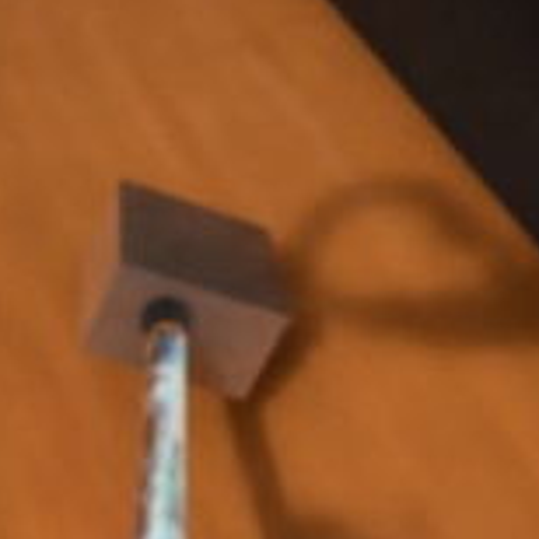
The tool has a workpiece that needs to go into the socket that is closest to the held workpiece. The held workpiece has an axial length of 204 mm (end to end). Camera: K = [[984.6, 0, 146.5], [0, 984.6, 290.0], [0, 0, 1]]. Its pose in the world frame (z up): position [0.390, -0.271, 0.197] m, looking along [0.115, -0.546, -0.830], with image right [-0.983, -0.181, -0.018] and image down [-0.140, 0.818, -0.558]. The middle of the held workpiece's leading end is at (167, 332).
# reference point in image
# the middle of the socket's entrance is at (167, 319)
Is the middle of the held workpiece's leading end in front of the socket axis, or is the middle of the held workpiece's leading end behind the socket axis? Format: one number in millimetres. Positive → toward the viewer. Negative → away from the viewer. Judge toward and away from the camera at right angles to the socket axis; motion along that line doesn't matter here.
-0.4

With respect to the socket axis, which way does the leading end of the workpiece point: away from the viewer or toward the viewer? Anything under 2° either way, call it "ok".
away

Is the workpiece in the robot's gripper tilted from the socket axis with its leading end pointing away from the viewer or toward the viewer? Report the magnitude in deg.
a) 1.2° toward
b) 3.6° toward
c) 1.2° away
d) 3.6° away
d

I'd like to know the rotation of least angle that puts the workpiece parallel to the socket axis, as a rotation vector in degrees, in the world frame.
[-3, -1, 1]
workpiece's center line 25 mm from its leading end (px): (171, 414)
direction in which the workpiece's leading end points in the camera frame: [-0.01, -0.49, 0.87]
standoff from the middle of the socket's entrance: 3.6 mm
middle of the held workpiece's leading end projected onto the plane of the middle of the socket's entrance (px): (166, 321)
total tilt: 3.7°
